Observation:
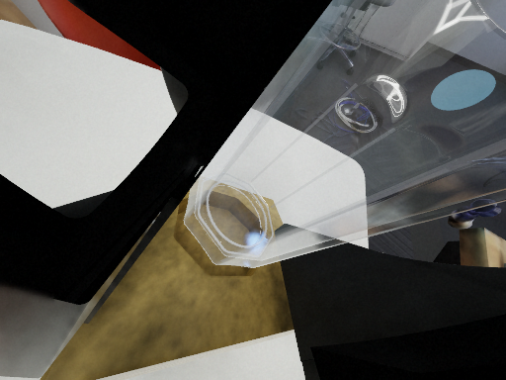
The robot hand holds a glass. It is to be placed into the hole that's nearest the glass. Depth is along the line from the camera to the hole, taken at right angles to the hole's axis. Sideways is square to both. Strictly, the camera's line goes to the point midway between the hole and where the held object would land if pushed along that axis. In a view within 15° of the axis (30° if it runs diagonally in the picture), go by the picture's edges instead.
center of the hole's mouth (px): [226, 226]
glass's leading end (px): [233, 215]
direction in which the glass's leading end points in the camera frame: [-0.64, 0.53, 0.55]
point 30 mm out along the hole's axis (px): [247, 199]
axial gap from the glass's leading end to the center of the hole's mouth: 0.0121 m
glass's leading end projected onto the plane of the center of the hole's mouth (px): [225, 225]
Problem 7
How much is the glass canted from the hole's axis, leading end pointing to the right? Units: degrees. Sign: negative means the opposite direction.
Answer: -11
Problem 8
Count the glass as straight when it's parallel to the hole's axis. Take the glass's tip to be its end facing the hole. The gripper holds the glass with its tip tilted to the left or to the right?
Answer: The tip is tilted to the left.
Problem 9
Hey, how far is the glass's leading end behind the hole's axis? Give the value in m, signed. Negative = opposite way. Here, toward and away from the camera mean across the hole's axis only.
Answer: -0.0006
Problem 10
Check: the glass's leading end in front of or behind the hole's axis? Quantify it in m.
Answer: 0.0006 m in front
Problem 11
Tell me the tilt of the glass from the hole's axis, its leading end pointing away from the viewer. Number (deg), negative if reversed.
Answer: 5
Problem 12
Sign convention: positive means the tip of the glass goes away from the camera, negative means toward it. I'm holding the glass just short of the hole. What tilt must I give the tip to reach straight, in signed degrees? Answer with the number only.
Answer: -5
